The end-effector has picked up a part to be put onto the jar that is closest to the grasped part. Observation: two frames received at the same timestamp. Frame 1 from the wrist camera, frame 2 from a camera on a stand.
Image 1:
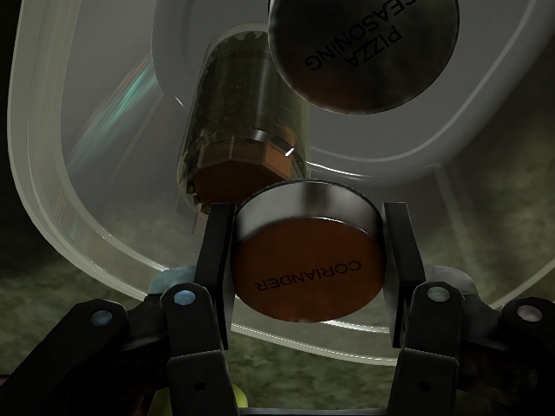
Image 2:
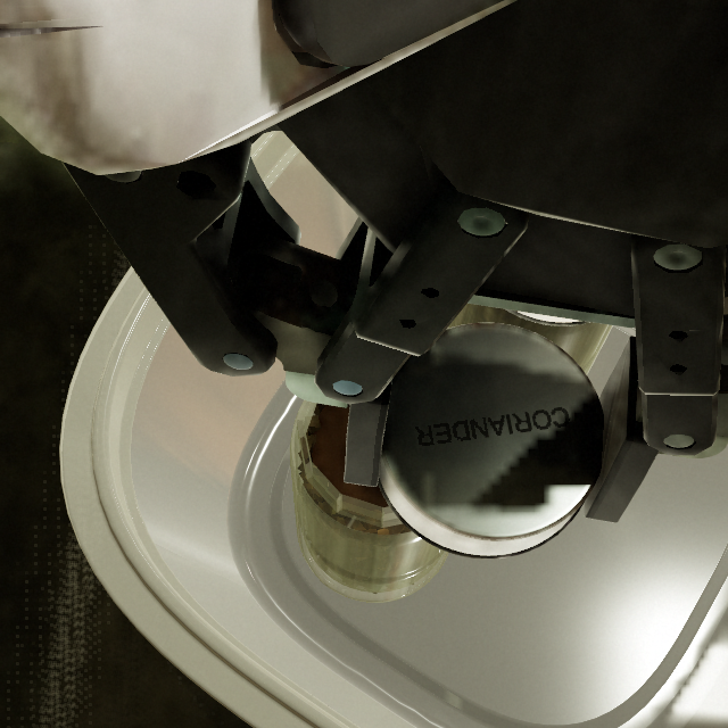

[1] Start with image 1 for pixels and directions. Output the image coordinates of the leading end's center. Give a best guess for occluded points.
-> [306, 237]
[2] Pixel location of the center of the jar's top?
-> [239, 208]
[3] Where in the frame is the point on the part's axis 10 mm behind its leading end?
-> [306, 262]
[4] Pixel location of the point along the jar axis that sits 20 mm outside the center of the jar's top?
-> [233, 257]
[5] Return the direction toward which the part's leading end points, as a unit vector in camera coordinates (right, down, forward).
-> [0.02, -0.67, 0.74]
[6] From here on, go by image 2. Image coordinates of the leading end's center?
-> [482, 449]
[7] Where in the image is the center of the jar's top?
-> [388, 424]
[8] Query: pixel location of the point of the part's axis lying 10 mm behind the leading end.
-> [489, 433]
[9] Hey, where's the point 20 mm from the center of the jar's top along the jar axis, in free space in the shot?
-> [392, 390]
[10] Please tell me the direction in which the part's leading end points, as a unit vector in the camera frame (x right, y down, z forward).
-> [-0.03, 0.36, 0.93]
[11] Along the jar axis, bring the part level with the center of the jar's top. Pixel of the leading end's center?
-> [478, 459]
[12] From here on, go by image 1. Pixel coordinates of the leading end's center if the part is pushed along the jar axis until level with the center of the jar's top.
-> [306, 220]
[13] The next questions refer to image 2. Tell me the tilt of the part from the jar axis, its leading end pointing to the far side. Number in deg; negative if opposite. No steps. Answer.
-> 1
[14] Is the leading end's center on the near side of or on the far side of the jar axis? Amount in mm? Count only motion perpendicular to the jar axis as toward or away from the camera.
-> near side, 2.7 mm
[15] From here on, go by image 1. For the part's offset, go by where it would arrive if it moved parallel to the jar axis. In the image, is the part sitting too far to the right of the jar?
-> Yes
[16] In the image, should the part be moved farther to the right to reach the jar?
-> No
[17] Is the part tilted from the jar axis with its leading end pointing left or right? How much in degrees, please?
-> left, 1°
